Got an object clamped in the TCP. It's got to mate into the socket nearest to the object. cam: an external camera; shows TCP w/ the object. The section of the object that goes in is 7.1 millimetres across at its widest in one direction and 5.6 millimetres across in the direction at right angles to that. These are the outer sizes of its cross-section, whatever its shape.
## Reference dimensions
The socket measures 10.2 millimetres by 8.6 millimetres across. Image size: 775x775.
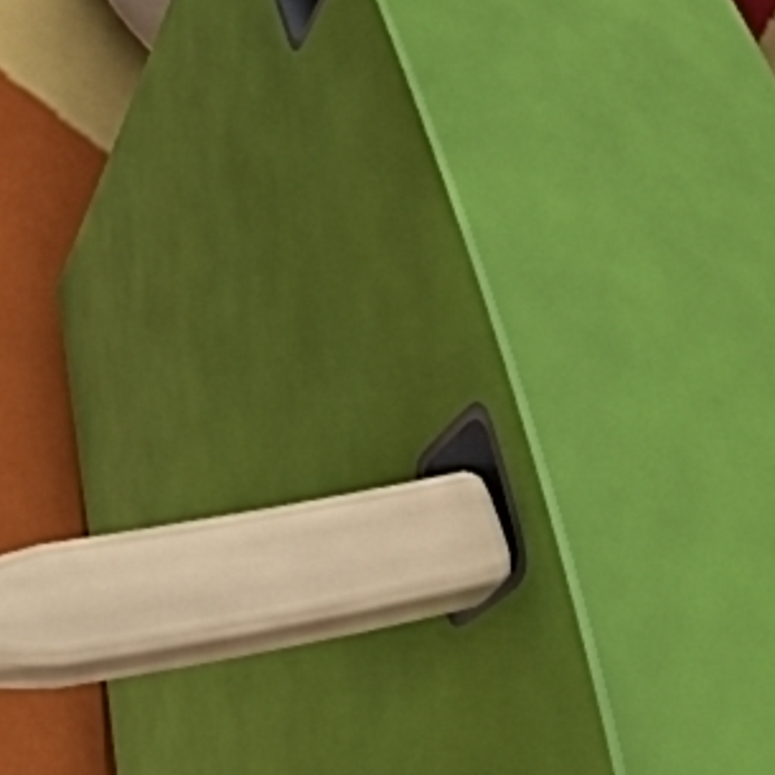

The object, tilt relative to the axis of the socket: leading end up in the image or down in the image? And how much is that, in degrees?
Up, 7.4°
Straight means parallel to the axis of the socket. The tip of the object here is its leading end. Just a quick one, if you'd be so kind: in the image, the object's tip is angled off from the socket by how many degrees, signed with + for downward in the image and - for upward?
-7.4°
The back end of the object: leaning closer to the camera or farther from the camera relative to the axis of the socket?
Farther
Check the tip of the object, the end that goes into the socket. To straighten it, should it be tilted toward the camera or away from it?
Away from it
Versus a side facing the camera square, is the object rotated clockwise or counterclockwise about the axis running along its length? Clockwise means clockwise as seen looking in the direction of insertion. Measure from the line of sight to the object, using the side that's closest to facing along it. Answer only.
Counterclockwise
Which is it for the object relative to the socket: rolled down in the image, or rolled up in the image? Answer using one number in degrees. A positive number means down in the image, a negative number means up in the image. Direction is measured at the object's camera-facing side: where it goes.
-1.2
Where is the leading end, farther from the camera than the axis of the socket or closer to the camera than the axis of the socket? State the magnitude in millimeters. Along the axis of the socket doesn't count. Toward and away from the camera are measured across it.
Closer, 3.3 mm
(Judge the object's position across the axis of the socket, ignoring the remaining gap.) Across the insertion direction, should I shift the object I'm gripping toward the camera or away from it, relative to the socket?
I should shift it away from the camera.
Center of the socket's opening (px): (467, 516)
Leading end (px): (487, 535)
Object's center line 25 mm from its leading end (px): (66, 614)
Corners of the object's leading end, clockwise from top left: (484, 460), (524, 572), (489, 608), (454, 502)
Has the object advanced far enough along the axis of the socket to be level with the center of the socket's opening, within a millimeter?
Yes
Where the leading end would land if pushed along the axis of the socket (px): (498, 535)
